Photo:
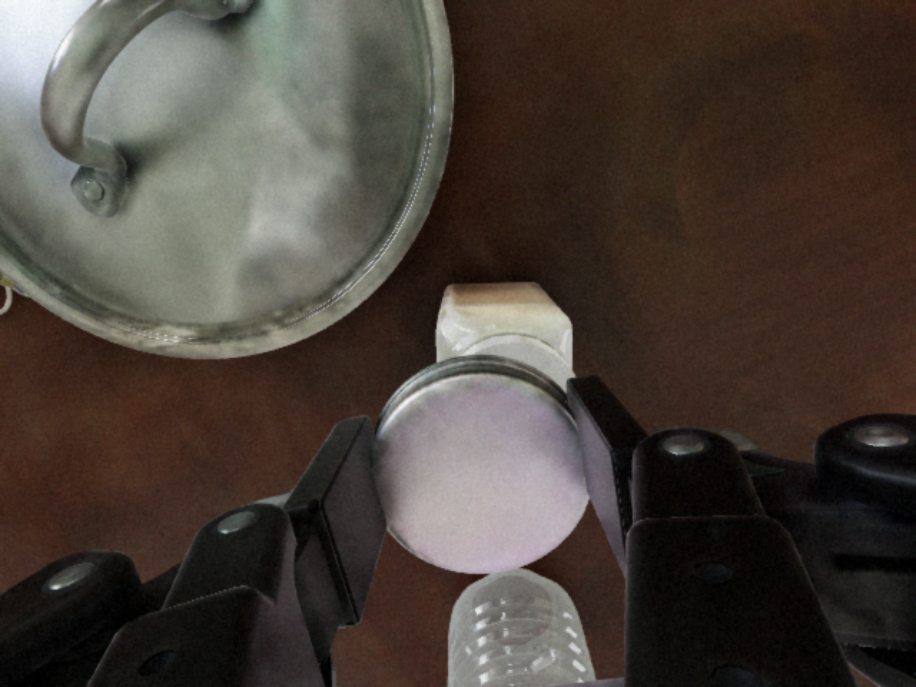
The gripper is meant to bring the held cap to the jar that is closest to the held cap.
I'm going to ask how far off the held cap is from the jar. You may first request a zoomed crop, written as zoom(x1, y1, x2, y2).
zoom(300, 260, 660, 620)
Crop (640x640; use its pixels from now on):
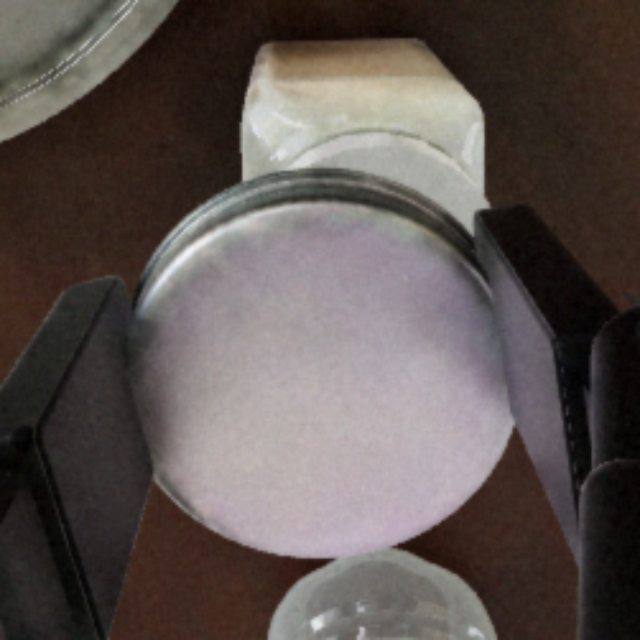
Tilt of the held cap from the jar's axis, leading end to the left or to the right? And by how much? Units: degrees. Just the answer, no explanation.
Right, 1°
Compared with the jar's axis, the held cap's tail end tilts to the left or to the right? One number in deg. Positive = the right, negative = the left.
-1
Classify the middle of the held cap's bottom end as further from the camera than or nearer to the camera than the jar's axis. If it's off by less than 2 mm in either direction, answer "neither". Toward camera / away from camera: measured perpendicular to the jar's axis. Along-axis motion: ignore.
Nearer
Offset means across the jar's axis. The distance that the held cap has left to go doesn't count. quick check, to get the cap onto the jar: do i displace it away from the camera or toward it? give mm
away from the camera, 4.8 mm
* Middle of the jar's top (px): (377, 270)
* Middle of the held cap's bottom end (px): (318, 347)
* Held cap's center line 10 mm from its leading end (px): (319, 389)
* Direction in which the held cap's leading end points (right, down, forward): [0.02, -0.26, 0.96]
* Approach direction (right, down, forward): [0.01, -0.25, 0.97]
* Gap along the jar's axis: 32.8 mm
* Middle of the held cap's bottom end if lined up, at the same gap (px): (401, 372)
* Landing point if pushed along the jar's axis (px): (311, 250)
